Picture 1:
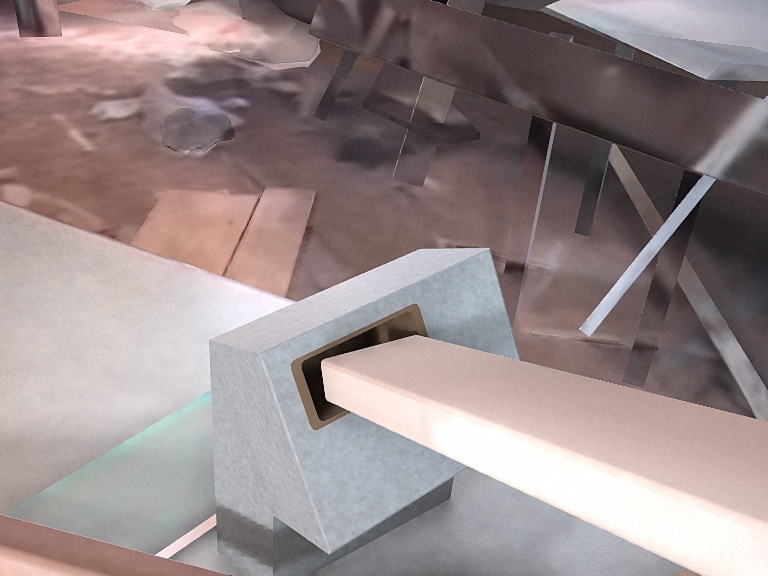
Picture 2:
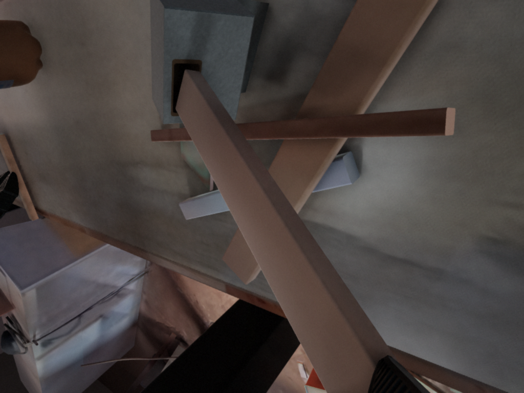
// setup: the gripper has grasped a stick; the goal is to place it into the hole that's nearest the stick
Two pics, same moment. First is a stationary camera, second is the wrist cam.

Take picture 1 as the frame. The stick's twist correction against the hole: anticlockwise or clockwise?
The twist correction is anticlockwise.

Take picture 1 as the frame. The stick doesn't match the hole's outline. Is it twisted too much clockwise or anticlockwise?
clockwise

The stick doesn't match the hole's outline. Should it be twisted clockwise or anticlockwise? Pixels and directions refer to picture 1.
anticlockwise

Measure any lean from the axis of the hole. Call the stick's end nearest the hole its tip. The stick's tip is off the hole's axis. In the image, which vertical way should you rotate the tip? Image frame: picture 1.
Down

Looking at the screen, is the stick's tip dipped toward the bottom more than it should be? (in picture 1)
No
